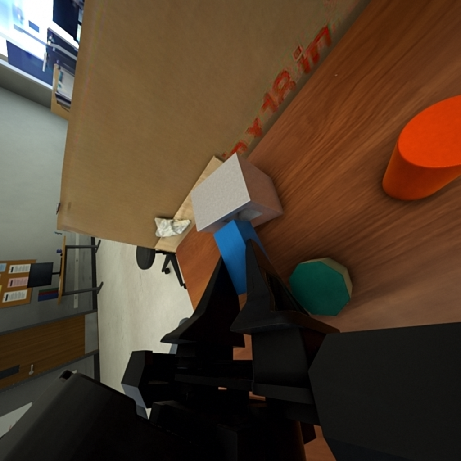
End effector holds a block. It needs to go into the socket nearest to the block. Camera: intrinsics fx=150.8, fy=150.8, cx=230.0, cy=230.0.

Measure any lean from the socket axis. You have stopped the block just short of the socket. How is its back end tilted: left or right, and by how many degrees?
Right, 10°
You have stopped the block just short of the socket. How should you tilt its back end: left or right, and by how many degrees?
Left, 10°
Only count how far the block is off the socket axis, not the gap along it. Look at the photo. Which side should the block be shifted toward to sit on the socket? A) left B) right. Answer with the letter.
B
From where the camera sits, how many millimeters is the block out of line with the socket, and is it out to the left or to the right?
12.9 mm, to the left
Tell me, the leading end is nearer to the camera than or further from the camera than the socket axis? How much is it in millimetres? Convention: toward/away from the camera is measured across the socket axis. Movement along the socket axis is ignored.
Can't tell exactly from this view: probably between 2.0 mm nearer and 10.0 mm further. I'd look again from closer, or from another side.
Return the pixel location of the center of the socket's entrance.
(243,217)
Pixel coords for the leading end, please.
(232,227)
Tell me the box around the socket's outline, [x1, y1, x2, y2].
[221, 207, 263, 224]
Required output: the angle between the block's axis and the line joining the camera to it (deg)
72°
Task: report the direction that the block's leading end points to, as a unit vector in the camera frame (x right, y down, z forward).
[-0.39, -0.87, 0.30]
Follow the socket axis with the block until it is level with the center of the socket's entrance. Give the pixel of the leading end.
(230,222)
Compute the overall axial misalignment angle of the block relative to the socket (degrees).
10°
